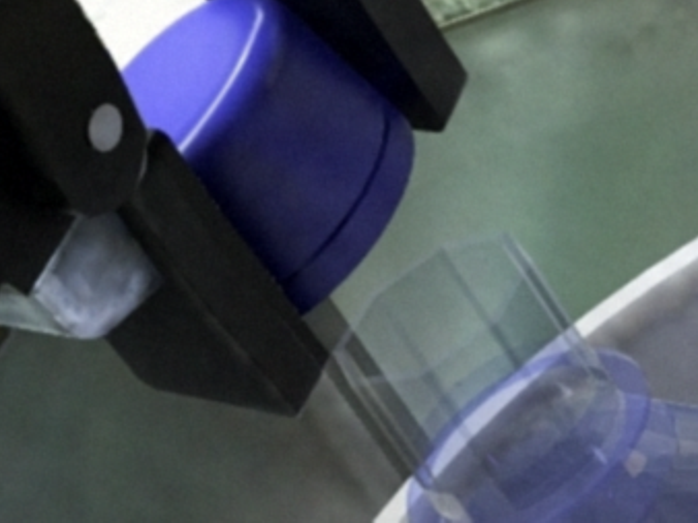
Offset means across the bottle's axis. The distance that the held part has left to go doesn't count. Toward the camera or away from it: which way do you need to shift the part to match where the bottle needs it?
Away
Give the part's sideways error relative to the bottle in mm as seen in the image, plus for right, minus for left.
-6.4 mm
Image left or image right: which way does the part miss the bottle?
Image left
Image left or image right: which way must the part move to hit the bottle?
Image right
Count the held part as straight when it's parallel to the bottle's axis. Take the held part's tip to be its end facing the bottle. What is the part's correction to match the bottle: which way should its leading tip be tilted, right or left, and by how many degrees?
Left, 11.2 degrees
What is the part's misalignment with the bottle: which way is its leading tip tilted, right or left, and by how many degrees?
Right, 11.2 degrees
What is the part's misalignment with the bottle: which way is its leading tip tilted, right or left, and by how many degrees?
Right, 11.2 degrees
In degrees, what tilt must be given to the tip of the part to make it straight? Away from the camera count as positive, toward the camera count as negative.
-4.7°
